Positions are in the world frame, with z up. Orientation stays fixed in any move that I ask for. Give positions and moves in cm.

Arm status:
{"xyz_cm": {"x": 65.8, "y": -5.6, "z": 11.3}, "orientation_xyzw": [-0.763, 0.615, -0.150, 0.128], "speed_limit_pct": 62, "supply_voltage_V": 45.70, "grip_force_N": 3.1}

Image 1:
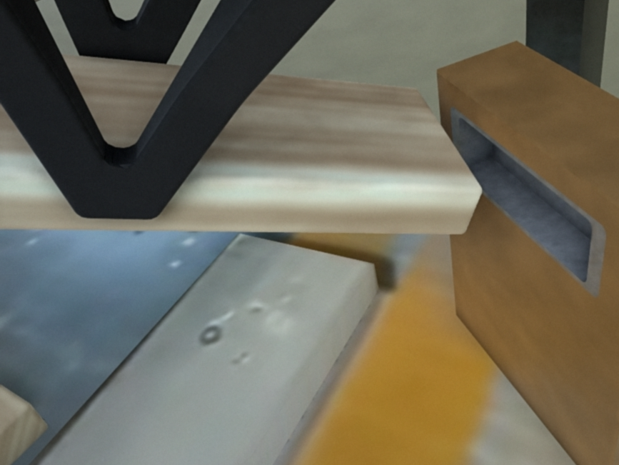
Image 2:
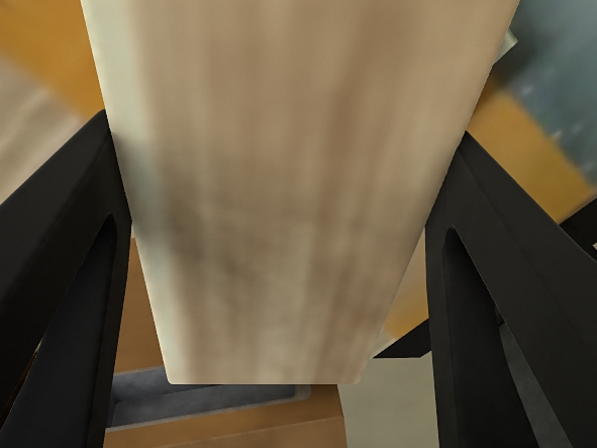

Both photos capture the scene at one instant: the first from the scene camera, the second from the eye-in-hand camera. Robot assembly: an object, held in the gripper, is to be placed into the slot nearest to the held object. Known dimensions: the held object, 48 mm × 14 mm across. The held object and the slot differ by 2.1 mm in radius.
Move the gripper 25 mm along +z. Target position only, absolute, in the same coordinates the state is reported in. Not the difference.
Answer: {"x": 65.8, "y": -5.6, "z": 13.8}
